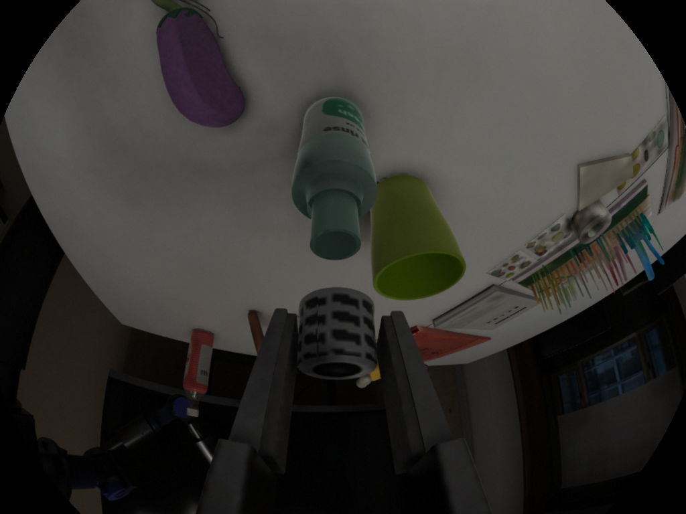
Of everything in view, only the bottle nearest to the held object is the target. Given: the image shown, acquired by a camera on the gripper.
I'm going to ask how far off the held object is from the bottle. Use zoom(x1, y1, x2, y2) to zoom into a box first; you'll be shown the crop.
zoom(230, 220, 460, 450)
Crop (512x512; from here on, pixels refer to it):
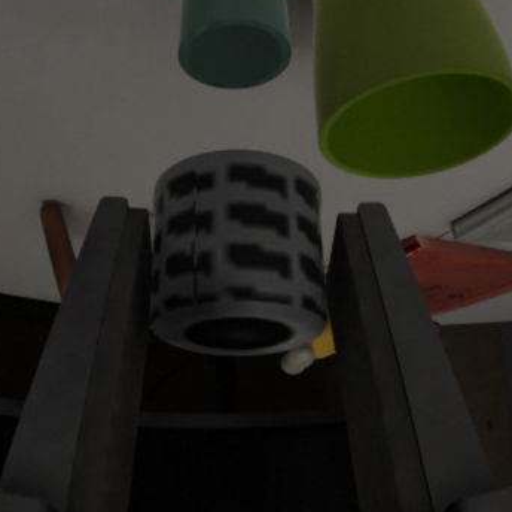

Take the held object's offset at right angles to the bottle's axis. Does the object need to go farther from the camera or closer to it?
Closer to the camera, by 7 mm.

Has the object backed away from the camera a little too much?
Yes

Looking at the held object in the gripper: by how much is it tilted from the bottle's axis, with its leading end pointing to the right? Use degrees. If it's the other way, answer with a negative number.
1

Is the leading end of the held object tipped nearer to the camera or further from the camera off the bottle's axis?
Further

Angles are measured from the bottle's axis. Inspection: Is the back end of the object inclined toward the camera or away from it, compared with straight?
The back end is inclined 8° toward the camera.

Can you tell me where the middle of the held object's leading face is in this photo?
x=237, y=199

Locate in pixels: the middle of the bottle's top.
x=234, y=56

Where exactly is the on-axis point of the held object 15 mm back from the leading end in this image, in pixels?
x=238, y=283

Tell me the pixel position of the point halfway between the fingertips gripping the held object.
x=241, y=251

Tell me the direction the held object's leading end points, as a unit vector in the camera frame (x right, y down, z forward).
[-0.02, -0.72, 0.69]

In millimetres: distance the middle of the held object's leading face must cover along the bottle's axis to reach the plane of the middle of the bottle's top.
24 mm

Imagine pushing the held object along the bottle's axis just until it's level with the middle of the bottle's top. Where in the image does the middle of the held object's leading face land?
x=235, y=79

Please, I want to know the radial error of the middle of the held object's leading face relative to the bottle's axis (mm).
7
